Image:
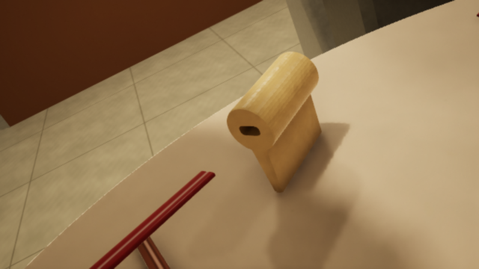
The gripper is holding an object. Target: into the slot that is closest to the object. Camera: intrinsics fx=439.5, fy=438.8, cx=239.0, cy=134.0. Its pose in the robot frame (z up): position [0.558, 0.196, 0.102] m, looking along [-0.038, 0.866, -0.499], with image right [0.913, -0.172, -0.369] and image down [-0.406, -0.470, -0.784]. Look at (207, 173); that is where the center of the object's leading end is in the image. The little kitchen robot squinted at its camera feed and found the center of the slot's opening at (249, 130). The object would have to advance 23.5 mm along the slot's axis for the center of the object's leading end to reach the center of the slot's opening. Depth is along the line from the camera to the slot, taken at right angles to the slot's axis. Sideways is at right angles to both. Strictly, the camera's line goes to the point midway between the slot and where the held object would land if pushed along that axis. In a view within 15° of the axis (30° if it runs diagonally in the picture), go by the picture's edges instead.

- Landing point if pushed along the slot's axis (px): (246, 126)

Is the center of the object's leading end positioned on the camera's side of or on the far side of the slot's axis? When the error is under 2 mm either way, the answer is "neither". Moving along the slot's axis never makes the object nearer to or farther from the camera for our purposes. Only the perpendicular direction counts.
neither

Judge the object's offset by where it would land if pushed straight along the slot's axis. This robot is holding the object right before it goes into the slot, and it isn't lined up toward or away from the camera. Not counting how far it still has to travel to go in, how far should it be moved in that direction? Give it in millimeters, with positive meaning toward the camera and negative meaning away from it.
-0.9 mm
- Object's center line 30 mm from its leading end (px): (135, 238)

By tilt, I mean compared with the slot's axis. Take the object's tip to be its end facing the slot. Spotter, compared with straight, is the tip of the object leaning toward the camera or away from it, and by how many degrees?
Away from the camera, 5°

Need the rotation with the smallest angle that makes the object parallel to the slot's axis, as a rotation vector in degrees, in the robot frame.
[6, -6, 1]
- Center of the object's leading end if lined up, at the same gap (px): (211, 178)

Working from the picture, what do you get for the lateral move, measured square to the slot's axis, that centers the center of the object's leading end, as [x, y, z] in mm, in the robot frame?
[0.2, -0.2, -1.9]

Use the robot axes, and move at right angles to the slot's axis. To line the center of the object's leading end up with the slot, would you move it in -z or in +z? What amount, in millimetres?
-z, 1.9 mm

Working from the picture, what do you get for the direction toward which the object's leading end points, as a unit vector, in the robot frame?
[0.69, 0.70, -0.15]

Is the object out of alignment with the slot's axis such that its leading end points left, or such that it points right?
Right

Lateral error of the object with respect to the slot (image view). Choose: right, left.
Left
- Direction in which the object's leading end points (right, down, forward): [0.57, -0.49, 0.66]
